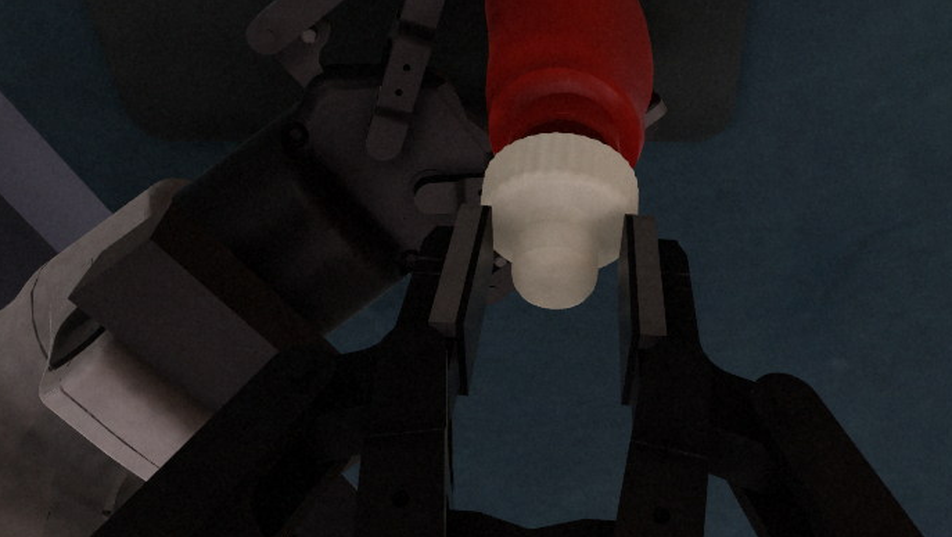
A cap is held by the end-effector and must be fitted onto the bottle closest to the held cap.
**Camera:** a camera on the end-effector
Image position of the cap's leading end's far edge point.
(557, 236)
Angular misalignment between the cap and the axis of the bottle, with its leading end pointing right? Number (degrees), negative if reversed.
0
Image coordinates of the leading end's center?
(560, 188)
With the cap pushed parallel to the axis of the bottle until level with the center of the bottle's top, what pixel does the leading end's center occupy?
(561, 171)
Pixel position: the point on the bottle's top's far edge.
(559, 212)
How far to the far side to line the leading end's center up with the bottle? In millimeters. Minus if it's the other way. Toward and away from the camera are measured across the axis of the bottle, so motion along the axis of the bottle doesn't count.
-2.1
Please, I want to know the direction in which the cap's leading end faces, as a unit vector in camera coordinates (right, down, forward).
[0.04, -0.71, 0.70]
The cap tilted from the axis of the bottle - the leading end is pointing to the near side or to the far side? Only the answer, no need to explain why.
Near side
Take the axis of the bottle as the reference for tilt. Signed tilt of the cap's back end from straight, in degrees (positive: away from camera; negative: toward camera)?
+14°
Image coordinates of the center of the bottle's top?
(562, 164)
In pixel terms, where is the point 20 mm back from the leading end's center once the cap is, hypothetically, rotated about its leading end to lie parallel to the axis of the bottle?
(557, 237)
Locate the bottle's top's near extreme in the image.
(566, 112)
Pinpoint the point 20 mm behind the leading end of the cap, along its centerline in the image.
(556, 251)
